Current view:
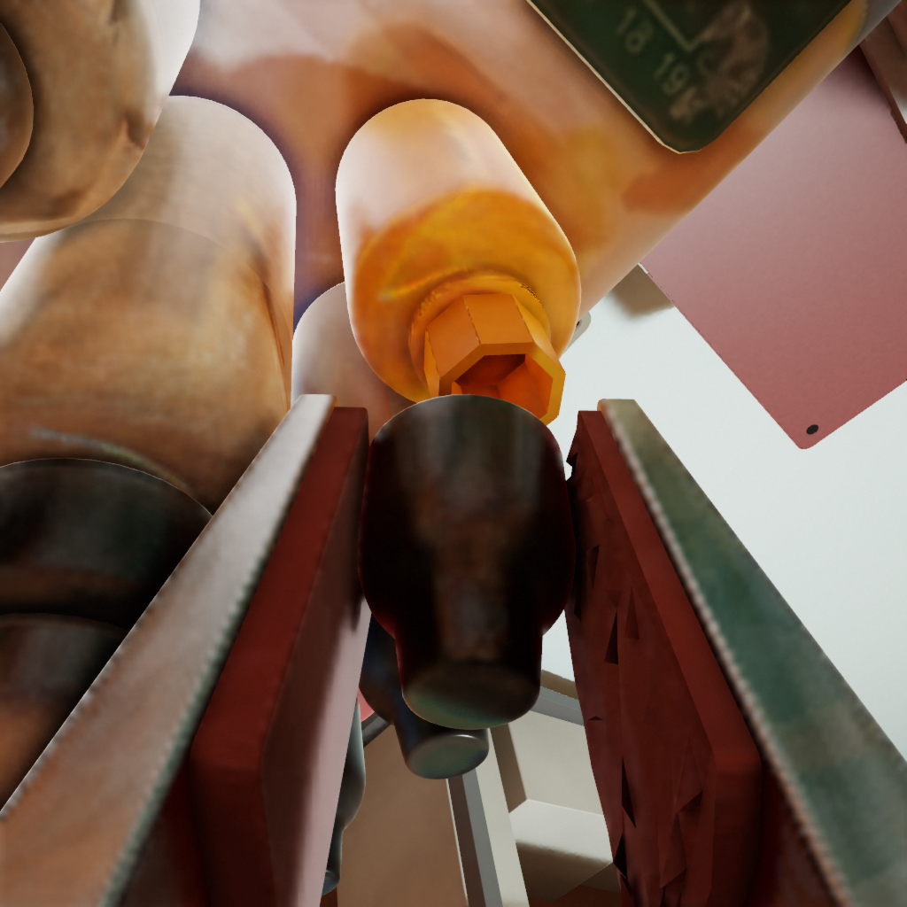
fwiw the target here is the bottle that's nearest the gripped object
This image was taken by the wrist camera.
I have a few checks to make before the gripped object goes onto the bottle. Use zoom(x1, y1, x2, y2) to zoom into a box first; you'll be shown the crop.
zoom(280, 300, 770, 790)
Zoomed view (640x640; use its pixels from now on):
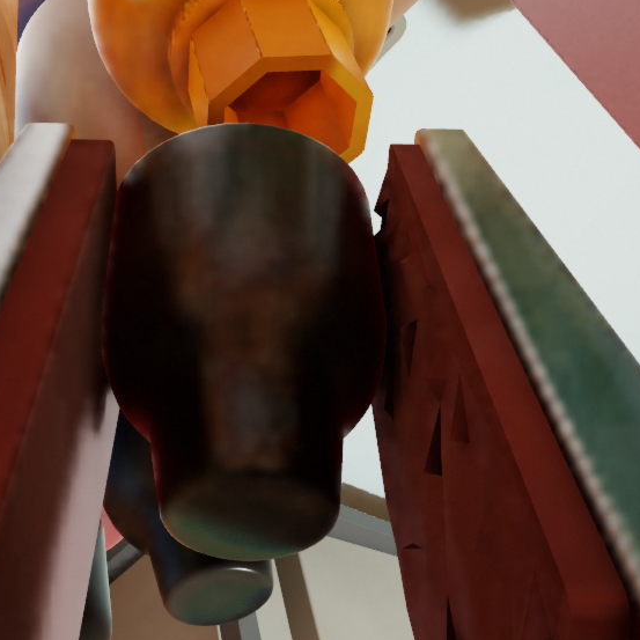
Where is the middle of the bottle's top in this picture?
(288,128)
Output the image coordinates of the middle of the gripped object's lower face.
(240,221)
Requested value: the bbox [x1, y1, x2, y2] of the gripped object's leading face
[112, 118, 369, 308]
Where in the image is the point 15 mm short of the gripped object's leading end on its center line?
(242,381)
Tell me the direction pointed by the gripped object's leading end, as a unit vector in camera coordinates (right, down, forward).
[0.00, -0.67, 0.75]
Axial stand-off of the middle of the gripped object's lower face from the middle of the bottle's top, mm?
11 mm
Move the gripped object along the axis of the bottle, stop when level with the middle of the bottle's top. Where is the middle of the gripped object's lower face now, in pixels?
(217,135)
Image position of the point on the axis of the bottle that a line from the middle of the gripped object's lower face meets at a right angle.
(319,212)
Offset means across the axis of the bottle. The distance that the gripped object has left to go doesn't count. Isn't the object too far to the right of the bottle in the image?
No
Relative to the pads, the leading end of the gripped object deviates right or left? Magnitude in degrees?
Left, 1°
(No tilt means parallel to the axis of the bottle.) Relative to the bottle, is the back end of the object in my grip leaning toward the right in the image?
No
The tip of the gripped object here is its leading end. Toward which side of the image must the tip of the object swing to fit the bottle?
Left
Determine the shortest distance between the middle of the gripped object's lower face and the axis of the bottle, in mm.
6 mm
